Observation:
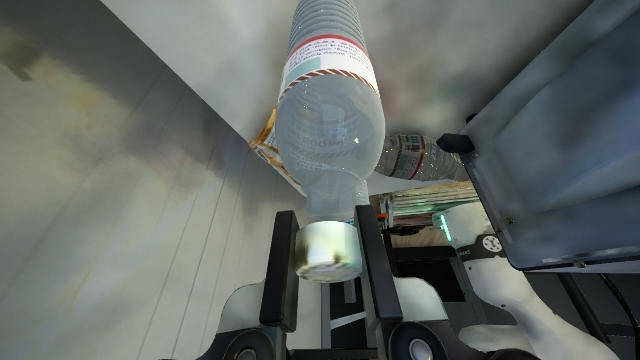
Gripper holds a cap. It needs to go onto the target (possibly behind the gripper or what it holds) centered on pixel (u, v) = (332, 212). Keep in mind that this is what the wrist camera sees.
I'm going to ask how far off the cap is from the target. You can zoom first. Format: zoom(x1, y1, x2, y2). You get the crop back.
zoom(270, 170, 390, 290)
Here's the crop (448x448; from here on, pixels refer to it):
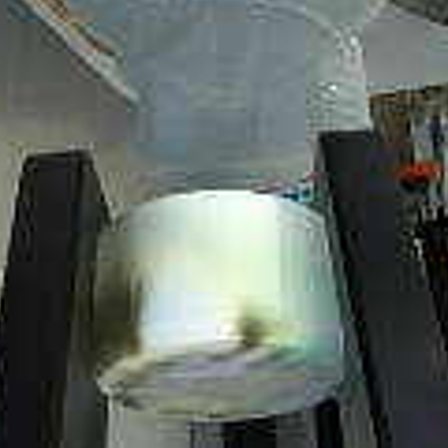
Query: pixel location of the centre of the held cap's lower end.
(216, 253)
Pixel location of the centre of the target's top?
(232, 160)
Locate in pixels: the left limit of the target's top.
(133, 162)
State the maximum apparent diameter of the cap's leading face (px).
241
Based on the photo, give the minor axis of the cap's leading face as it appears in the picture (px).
112
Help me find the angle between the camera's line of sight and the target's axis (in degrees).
69
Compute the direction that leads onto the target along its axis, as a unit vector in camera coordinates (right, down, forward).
[0.00, -0.86, 0.51]
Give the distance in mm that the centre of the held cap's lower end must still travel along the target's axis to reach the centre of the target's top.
11.7 mm
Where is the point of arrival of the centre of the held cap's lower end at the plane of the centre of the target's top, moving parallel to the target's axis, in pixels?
(213, 155)
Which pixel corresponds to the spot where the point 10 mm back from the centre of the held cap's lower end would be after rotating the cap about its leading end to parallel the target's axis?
(218, 348)
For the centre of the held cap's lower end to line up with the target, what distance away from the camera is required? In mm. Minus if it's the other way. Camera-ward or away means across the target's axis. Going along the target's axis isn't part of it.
1.6
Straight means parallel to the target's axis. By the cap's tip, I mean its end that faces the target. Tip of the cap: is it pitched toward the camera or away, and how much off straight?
Away, 12°
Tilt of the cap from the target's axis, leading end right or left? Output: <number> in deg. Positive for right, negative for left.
-1
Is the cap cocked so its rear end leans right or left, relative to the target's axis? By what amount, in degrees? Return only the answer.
1° right
